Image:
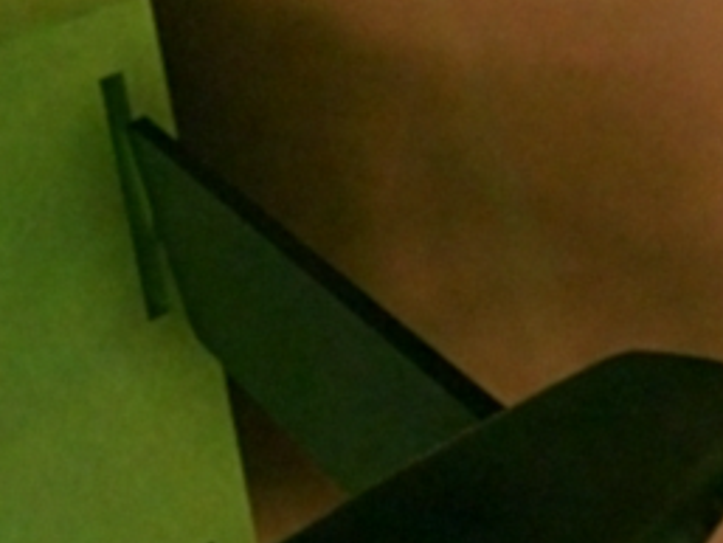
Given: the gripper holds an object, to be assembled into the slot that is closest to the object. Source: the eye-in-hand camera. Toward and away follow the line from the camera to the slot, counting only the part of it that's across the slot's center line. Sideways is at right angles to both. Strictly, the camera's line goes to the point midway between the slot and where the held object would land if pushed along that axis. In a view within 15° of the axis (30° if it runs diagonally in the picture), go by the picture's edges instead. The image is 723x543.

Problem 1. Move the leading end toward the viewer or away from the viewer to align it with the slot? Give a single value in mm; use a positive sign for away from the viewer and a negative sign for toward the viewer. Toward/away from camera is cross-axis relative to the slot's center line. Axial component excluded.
-3.3

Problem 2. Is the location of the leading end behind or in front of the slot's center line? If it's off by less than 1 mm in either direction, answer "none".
behind

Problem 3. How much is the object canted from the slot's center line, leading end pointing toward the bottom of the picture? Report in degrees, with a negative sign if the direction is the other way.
-4

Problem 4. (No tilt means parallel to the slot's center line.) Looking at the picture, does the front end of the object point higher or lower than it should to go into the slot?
higher

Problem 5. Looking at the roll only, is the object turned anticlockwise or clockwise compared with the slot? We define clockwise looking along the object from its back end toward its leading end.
anticlockwise

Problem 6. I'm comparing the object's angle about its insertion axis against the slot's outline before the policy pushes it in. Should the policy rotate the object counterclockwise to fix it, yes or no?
No.
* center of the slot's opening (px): (135, 197)
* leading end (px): (165, 224)
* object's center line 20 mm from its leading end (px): (259, 310)
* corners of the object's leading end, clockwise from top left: (120, 118), (137, 109), (209, 326), (192, 335)
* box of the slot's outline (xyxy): [99, 71, 170, 322]
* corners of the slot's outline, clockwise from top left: (99, 79), (122, 71), (170, 312), (148, 322)
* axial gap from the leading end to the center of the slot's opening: 2.2 mm
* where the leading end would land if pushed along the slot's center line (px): (155, 217)
